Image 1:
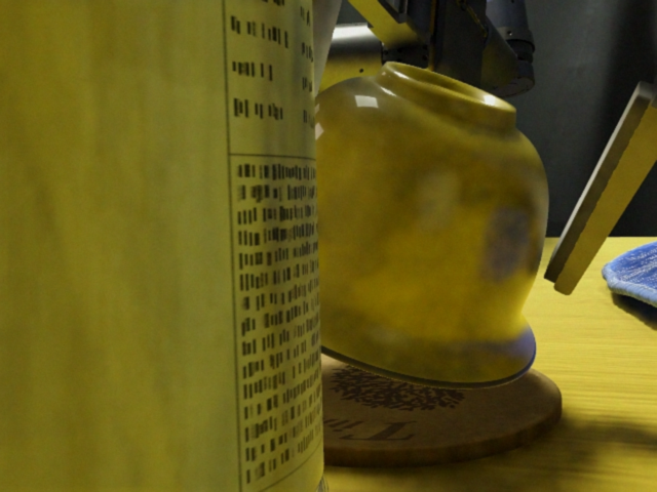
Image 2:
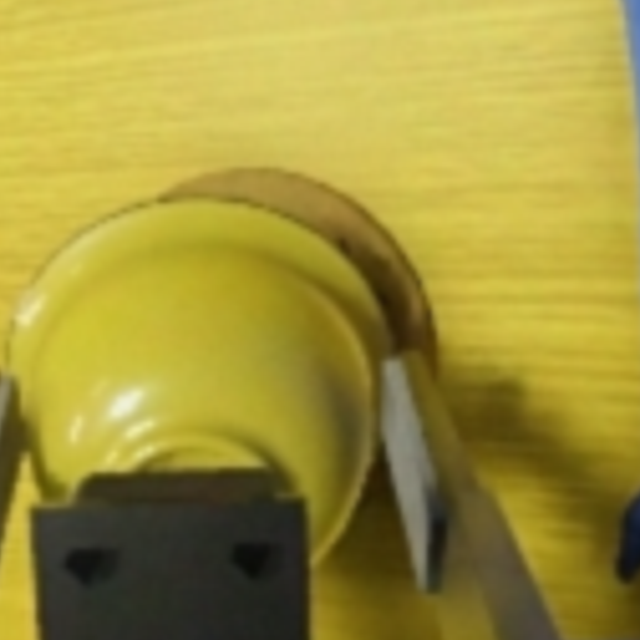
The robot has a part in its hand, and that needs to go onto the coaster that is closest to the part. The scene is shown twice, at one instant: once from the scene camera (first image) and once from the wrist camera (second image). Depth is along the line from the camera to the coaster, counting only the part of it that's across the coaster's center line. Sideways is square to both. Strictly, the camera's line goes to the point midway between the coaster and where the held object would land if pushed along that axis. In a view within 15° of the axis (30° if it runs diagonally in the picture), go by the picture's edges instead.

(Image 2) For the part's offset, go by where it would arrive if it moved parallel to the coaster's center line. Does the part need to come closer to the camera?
Yes.
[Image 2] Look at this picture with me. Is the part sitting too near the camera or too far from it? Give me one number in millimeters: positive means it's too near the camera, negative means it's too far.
-0.9 mm
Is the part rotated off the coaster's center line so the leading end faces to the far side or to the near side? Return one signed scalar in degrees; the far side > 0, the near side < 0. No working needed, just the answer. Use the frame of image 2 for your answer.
+16
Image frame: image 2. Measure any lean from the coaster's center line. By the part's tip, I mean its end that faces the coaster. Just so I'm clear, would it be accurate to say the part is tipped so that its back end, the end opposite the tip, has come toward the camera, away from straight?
Yes
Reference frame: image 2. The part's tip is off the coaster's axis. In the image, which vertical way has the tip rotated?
Up
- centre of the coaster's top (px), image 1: (378, 383)
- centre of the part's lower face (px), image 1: (373, 284)
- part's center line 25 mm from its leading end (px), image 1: (406, 201)
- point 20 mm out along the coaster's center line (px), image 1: (377, 310)
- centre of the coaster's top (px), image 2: (249, 356)
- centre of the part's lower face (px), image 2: (200, 384)
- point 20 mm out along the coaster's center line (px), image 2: (217, 375)
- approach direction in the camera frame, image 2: [0.44, -0.22, 0.87]
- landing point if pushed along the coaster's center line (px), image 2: (246, 357)
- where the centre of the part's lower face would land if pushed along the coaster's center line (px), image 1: (375, 383)
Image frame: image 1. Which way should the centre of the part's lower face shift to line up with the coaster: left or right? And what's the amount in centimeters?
0.09 cm right
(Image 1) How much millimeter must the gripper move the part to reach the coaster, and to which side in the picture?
0.9 mm to the right
